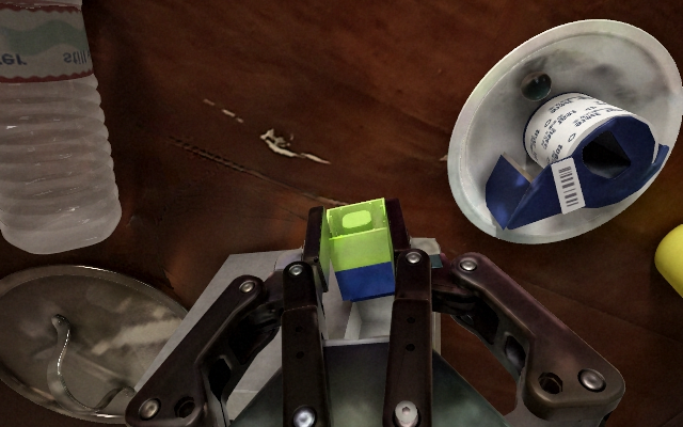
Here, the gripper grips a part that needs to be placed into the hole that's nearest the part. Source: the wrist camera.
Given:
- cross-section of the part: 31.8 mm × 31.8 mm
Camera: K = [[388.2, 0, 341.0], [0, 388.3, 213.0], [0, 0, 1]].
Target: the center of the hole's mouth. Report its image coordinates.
(379, 319)
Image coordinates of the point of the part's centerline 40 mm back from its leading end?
(357, 222)
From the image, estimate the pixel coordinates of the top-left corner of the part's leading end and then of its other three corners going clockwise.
(348, 273), (392, 264), (399, 294), (349, 303)
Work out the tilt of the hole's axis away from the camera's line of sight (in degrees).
45.6°
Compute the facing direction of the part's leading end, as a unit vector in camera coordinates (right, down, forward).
[0.23, 0.86, 0.46]
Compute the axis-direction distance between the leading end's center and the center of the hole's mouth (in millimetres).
8.6 mm
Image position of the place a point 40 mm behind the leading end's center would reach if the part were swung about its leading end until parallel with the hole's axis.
(356, 223)
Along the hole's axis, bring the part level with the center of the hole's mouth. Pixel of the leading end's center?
(375, 294)
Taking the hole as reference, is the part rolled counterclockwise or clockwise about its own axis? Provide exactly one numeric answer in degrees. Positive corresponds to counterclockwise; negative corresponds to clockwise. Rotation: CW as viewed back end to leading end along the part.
12.3
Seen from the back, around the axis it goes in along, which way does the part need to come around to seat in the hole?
Clockwise
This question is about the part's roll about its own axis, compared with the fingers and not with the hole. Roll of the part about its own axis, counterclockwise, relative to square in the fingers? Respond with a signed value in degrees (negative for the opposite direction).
1.8
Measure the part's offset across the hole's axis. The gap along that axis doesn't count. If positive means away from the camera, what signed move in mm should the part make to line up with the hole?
-19.2 mm
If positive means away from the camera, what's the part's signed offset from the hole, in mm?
+19.2 mm
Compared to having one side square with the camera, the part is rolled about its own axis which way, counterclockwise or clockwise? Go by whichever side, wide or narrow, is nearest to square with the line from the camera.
clockwise
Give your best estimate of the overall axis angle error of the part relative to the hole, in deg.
1.0°
